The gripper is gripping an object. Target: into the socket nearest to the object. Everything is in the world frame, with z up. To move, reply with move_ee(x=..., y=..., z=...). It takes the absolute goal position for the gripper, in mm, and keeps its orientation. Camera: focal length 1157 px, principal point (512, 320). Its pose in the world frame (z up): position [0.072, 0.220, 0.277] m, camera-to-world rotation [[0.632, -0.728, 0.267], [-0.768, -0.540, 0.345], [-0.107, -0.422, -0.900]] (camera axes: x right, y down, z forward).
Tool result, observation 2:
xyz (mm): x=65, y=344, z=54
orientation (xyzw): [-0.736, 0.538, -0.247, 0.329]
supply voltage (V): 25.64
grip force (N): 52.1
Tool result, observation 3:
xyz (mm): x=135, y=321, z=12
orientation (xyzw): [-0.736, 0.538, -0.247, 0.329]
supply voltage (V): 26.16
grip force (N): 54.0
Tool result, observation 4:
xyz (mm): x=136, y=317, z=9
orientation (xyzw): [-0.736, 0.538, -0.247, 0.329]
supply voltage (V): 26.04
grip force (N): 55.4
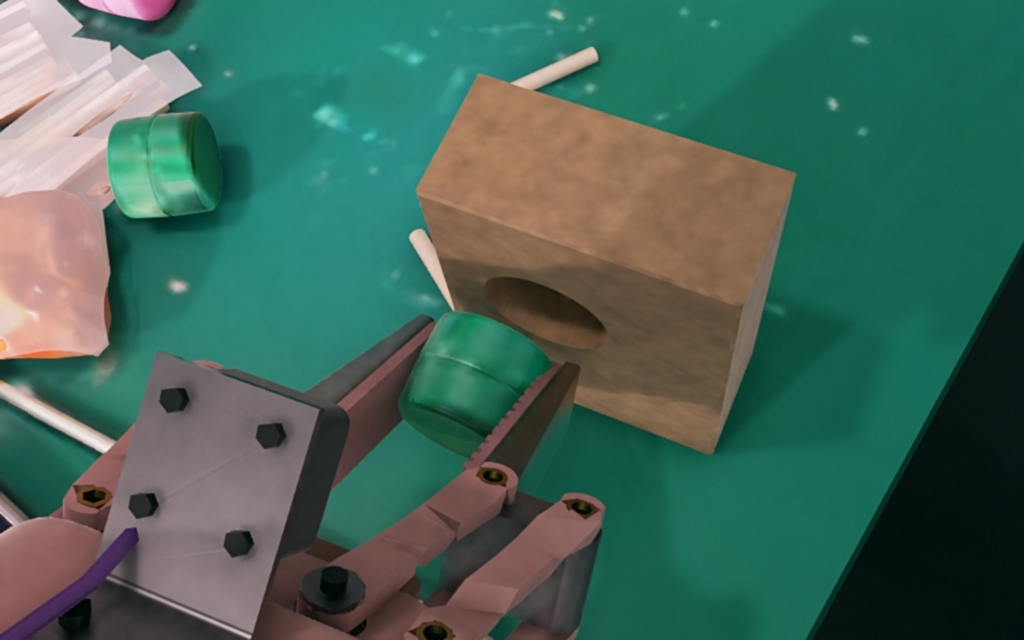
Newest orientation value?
[-0.736, 0.538, -0.247, 0.329]
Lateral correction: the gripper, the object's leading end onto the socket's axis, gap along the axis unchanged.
move_ee(x=138, y=309, z=12)
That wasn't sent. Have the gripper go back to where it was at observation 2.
move_ee(x=65, y=344, z=54)
